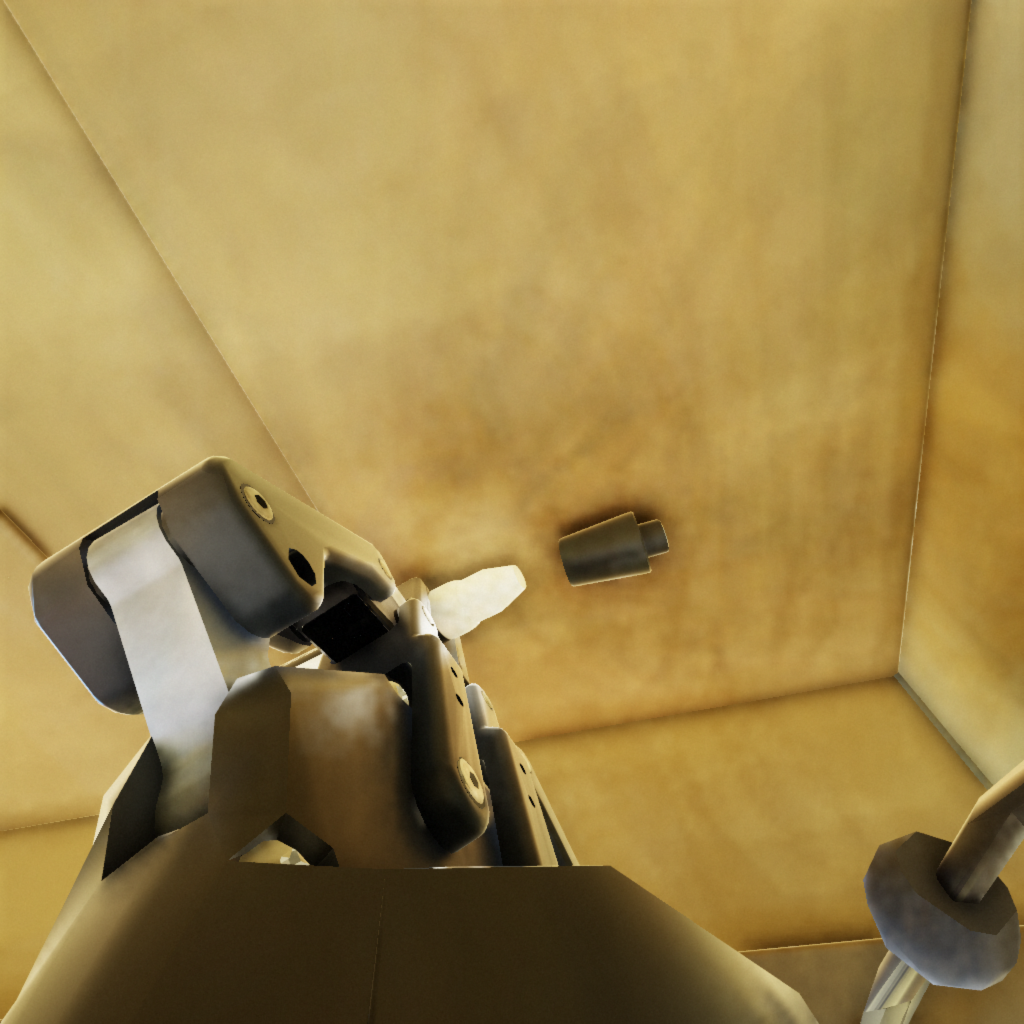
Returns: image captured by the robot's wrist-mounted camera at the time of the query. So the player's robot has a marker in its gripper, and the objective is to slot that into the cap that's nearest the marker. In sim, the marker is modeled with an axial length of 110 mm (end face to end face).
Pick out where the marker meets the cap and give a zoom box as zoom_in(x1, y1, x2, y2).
zoom_in(430, 420, 690, 680)
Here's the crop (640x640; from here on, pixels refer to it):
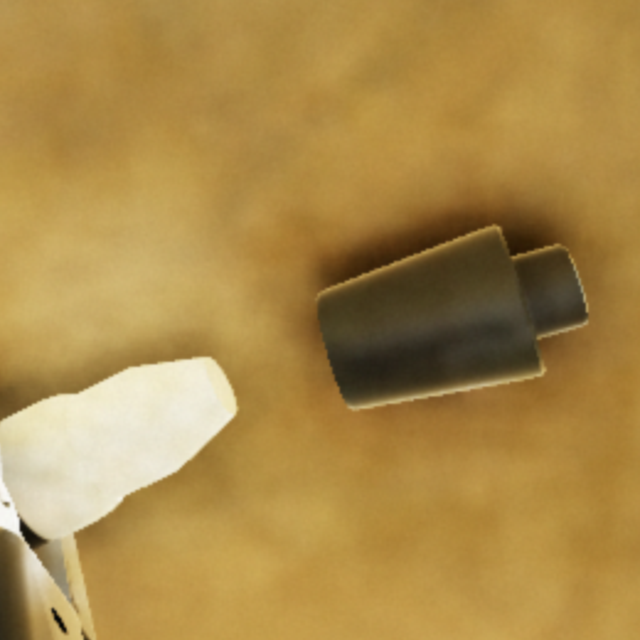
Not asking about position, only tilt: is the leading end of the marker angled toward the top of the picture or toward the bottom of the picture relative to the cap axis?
up
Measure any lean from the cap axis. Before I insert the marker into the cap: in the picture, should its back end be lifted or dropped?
Lifted
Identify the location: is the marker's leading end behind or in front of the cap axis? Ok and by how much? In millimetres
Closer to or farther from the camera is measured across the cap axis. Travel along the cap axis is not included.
Hard to tell from this view: somewhere between 5.0 mm in front and 5.0 mm behind. A closer look or another angle would help.
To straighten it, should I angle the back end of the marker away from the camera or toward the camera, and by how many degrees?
Toward the camera, 2 degrees
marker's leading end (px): (221, 385)
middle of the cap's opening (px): (336, 350)
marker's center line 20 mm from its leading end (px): (87, 451)
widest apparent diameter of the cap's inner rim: 117 px
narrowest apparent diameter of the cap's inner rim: 15 px
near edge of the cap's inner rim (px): (329, 352)
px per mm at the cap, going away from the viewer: 1.0
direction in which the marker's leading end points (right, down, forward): [0.86, -0.46, -0.22]
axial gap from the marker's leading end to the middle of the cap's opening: 15.0 mm
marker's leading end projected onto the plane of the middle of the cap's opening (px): (335, 353)
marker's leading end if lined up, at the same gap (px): (224, 382)
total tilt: 10°
